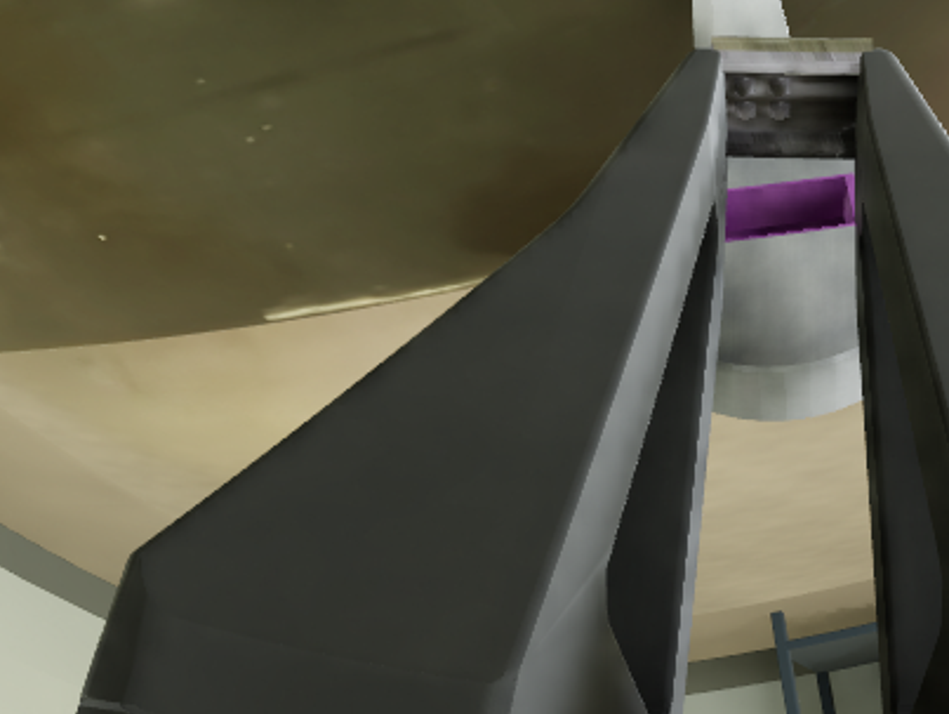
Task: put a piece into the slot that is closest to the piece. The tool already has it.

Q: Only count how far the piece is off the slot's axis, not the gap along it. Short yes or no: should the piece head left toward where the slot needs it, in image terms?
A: Yes
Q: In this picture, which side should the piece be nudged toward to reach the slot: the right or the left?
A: It should be nudged toward the left.
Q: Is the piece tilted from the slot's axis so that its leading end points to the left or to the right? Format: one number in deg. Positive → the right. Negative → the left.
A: -1
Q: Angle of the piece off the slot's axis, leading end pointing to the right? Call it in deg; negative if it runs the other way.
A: -1
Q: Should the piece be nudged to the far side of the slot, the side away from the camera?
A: Yes
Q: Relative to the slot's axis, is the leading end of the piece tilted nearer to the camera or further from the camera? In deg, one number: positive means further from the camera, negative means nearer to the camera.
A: -6
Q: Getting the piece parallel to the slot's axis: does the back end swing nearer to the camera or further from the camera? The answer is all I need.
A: Nearer
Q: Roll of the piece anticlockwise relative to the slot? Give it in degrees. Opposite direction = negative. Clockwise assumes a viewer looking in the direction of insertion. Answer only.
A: -10
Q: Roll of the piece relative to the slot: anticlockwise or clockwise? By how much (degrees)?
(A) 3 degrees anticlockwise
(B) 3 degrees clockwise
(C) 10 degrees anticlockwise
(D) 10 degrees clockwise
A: D
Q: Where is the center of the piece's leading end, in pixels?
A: (791, 149)
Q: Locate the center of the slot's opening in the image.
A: (770, 209)
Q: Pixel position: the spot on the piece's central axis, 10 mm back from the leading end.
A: (791, 76)
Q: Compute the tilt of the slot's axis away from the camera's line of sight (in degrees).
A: 35 degrees
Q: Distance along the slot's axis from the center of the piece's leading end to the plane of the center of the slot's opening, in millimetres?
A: 11.9 mm
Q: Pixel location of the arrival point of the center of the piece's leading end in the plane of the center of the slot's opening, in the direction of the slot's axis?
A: (793, 215)
